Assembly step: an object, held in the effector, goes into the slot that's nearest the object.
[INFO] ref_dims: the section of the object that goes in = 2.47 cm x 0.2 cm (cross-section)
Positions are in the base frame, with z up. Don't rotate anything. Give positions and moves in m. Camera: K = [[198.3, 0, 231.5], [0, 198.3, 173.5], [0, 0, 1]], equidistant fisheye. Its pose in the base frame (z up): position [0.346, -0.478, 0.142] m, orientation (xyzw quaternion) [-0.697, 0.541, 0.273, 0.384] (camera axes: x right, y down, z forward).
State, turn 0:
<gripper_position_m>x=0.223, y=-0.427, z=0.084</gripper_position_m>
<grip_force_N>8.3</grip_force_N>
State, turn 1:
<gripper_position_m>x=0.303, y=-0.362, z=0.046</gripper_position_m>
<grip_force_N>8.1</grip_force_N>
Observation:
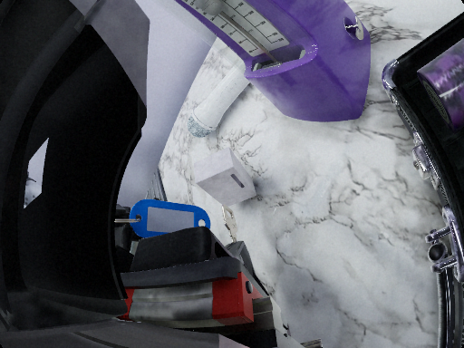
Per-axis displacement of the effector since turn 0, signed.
x=0.080, y=0.065, z=-0.038
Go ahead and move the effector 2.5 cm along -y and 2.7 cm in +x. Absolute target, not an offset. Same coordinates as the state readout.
x=0.330, y=-0.387, z=0.046
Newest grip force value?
8.1 N
